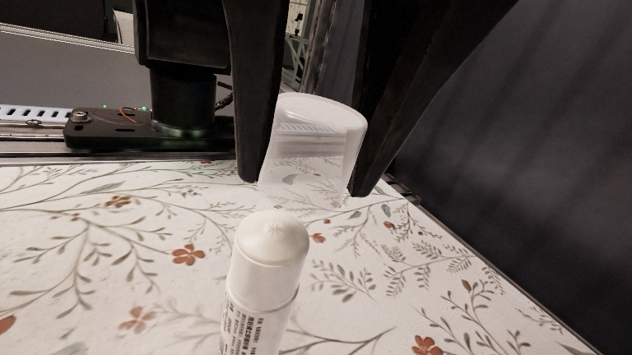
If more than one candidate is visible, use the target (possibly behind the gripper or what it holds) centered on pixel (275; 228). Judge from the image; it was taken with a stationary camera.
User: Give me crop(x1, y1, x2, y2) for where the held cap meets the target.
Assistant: crop(160, 60, 410, 310)
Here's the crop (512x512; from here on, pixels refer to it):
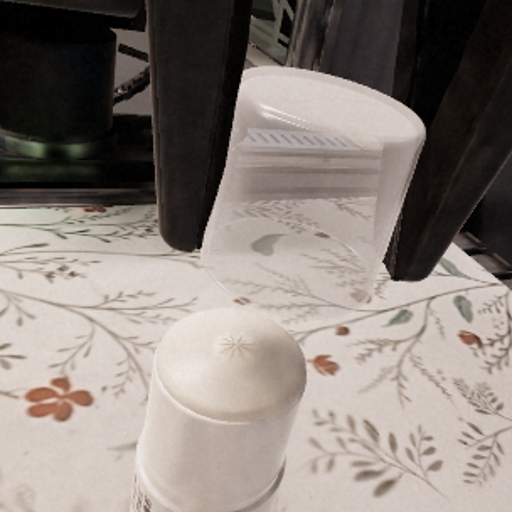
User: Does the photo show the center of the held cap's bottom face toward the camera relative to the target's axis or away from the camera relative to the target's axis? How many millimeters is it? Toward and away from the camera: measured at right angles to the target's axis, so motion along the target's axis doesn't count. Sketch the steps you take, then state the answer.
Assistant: Bottom at (288, 262), target at (237, 344)
Gap along the axis ≈ 12.6 mm
Pushed straight on, it lands at (272, 327)
Its miss has a component of 24.5 px away from the camera
Scale that way ≈ 4.24 px/mm
Offset = 24.5 / 4.24 = 5.8 mm
Final answer: away, 5.8 mm
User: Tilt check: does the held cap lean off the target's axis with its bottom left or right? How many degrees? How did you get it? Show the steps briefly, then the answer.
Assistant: Bottom at (288, 262)
20 mm back along its center line: (322, 137)
If it were straight, that would be at (321, 136)
The difference has a component of 1.1 px right
At about 7.66 px/mm, that's 1.1 / 7.66 = 0.1 mm
Its tail end leans asin(0.1 / 20) = 0° that way
Final answer: 0°
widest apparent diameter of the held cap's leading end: 176 px
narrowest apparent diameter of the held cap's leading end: 97 px
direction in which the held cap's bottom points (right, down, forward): [-0.25, 0.83, 0.50]
